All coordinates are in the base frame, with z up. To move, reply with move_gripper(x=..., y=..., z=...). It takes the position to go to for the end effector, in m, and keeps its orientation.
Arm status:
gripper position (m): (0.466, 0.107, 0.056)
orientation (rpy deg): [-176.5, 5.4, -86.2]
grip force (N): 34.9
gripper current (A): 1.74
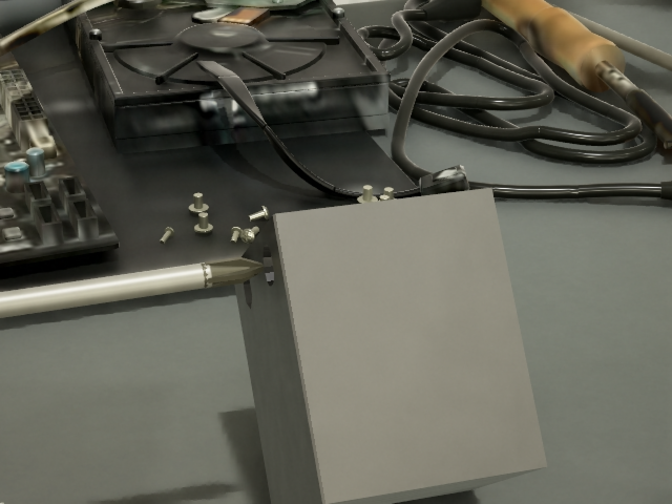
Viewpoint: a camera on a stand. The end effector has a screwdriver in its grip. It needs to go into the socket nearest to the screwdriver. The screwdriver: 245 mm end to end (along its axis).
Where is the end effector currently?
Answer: (0.466, 0.107, 0.056)

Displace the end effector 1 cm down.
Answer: move_gripper(x=0.466, y=0.107, z=0.046)
